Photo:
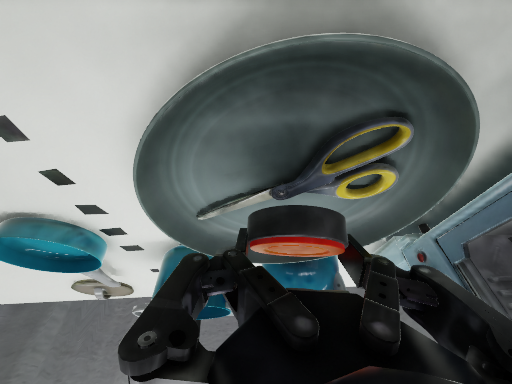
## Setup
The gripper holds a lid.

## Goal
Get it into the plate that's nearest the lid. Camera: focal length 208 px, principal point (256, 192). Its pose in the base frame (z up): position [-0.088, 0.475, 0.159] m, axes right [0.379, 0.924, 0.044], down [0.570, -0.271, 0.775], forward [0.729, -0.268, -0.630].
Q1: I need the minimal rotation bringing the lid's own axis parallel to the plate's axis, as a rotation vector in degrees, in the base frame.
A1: [-11, -13, 0]
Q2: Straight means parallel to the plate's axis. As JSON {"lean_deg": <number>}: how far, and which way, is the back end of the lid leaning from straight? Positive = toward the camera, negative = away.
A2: {"lean_deg": -14}
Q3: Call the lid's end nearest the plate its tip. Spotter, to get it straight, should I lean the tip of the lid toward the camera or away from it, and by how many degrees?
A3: Away from the camera, 14°
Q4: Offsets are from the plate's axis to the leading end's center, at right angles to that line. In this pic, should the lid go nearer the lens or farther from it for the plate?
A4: Farther
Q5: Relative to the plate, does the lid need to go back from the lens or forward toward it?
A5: Back from the lens, 10.7 mm.
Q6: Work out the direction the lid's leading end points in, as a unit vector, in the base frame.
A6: [-0.22, 0.20, -0.96]
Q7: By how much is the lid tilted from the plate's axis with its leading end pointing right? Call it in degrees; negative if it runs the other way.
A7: 9
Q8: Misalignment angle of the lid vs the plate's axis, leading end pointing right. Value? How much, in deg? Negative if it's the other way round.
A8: 9
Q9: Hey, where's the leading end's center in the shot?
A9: (295, 220)
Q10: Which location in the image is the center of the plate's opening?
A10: (294, 211)
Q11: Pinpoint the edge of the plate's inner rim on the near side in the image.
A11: (265, 52)
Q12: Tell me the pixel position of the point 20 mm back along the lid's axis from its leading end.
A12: (295, 246)
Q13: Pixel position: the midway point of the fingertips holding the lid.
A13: (291, 238)
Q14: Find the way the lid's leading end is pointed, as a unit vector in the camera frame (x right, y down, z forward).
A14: [0.06, -0.92, 0.39]
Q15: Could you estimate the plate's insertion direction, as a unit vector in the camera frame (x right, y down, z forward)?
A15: [-0.04, -0.78, 0.63]
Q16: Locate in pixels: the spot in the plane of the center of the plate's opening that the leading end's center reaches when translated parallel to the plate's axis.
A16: (291, 204)
